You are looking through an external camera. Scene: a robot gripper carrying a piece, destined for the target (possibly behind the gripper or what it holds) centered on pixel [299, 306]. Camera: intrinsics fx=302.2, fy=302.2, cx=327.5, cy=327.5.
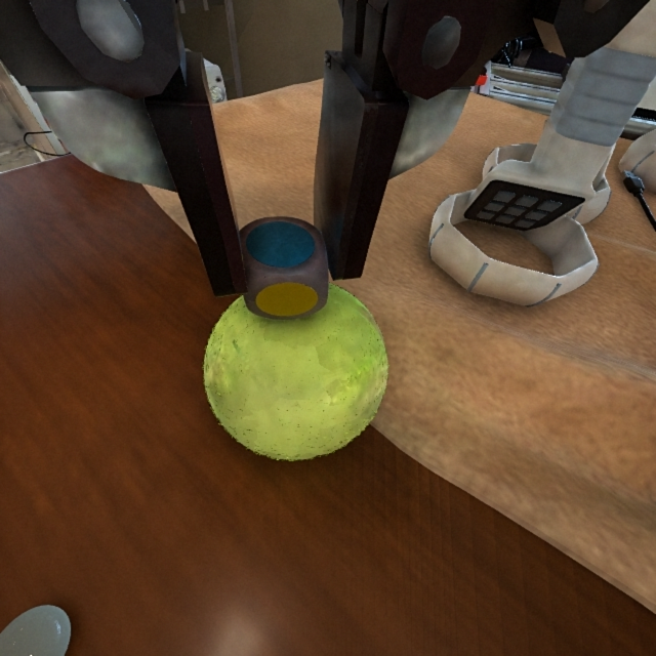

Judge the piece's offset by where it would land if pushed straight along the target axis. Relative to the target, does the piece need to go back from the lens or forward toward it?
Forward toward the lens, 3 mm.
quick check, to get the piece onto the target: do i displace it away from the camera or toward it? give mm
toward the camera, 3 mm
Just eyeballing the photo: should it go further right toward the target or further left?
It should go further right.
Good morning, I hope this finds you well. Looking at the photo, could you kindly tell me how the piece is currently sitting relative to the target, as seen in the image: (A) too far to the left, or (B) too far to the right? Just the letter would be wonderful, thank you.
A
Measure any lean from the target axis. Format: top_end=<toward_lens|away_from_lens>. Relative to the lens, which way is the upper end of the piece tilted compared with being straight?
top_end=toward_lens
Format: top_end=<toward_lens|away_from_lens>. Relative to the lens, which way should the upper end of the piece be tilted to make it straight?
top_end=away_from_lens
